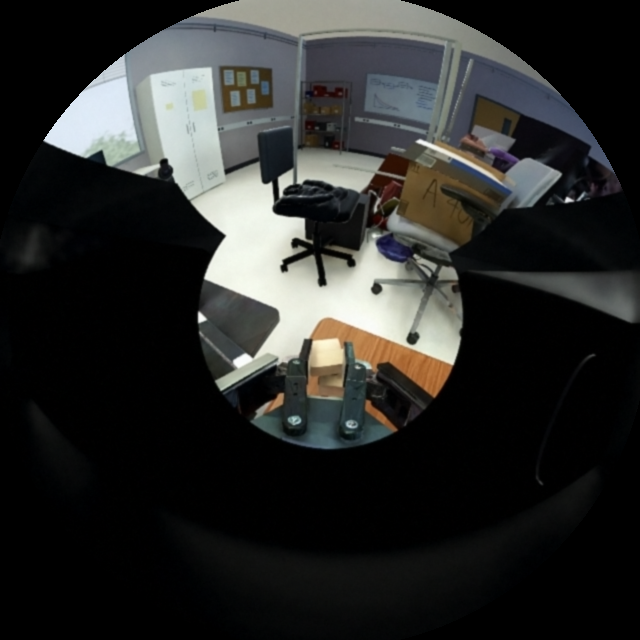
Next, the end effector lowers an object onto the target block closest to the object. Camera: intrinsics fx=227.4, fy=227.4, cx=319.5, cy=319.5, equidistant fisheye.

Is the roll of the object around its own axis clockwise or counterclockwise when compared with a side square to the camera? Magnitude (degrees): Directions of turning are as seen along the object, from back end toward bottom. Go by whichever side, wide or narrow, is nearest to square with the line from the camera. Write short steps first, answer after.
Across its bottom, its midline runs from (307, 364) to (340, 359)
Square to the camera, that would run from (307, 360) to (340, 363)
So it's rolled about 15° counterclockwise
Final answer: 15 degrees counterclockwise
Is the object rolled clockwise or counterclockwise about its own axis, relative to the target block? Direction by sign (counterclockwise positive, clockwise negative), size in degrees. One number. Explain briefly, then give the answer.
Across its bottom, its midline runs from (307, 364) to (340, 359)
Matched to the target block, that would run from (307, 360) to (340, 363)
So it's rolled about 15° counterclockwise
Final answer: 15
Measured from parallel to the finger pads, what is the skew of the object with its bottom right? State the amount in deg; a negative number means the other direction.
0
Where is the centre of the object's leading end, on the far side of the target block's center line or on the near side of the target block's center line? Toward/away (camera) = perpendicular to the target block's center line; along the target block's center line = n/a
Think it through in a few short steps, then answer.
Bottom at (324, 362), target block at (334, 371)
Gap along the axis ≈ 9.6 mm
Pushed straight on, it lands at (323, 366)
Its miss has a component of 3.1 px to the far side
Scale that way ≈ 0.96 px/mm
Offset = 3.1 / 0.96 = 3.2 mm
Final answer: Far side
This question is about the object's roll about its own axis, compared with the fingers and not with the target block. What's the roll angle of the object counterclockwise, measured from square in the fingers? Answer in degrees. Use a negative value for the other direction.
15
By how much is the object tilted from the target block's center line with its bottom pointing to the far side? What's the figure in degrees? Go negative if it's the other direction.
-10
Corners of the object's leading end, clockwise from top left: (305, 351), (336, 347), (344, 372), (310, 377)
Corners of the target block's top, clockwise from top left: (320, 355), (351, 357), (350, 387), (317, 385)
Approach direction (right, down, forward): [-0.02, 0.61, 0.79]
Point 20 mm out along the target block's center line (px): (336, 361)
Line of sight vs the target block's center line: 25 degrees
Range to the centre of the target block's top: 21.4 cm
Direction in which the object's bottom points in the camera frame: [-0.03, 0.73, 0.68]
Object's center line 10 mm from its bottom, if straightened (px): (324, 356)
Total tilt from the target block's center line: 10 degrees
